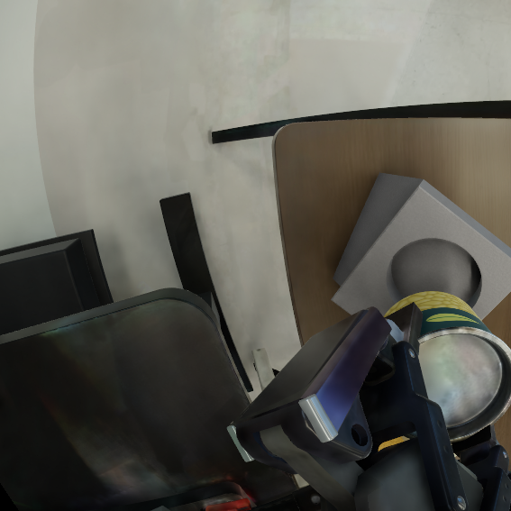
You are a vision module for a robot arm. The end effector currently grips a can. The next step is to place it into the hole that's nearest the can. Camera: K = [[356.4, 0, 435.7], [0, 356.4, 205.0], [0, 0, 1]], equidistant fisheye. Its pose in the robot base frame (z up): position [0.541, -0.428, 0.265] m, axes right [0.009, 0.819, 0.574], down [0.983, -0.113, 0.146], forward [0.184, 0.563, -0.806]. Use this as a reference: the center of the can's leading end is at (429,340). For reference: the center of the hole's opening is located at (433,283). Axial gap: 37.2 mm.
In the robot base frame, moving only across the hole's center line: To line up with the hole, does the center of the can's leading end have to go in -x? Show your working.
Move right ≈ -4.5 mm, along [0.19, 0.76, 0.63]
Move away from the camera ≈ -19.1 mm, along [0.98, -0.10, -0.17]
x: -4.5 × 0.19 + -19.1 × 0.98 = -19.6 mm
=> Yes
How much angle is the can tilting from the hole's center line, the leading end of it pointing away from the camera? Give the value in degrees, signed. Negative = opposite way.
13
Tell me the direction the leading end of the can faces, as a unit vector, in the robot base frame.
[0.10, 0.40, -0.91]
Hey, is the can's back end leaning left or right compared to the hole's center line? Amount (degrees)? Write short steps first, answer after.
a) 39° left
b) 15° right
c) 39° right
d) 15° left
Leading end at (429,340)
50 mm back along its center line: (448,385)
If it were straight, that would be at (417,399)
The difference has a component of 27.0 px right
At about 2.12 px/mm, that's 27.0 / 2.12 = 12.7 mm
Its back end leans asin(12.7 / 50) = 15° that way, so its leading end points left
=> b
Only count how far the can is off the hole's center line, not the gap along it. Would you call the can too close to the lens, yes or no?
No
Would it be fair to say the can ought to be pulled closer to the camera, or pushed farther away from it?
pulled
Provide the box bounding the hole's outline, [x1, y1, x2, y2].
[386, 238, 481, 323]
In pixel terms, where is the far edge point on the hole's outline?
(425,322)
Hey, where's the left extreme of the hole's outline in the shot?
(386,273)
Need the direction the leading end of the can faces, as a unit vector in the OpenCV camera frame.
[-0.20, -0.08, 0.98]
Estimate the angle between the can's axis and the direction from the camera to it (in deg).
28°
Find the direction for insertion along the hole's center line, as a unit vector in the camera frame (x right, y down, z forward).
[0.09, -0.25, 0.96]
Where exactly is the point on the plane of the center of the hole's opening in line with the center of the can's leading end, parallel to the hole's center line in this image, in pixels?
(435,308)
